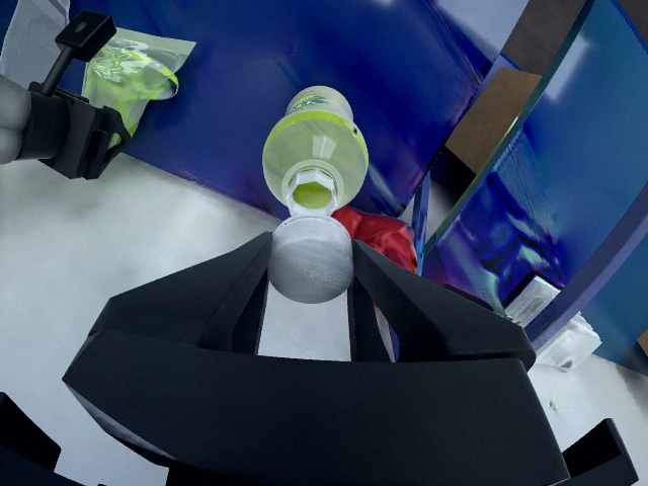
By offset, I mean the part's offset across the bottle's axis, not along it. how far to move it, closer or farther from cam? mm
closer, 2.1 mm
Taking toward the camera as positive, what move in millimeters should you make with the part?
2.1 mm
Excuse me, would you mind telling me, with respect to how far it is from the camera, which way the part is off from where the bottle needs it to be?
Too far from the camera
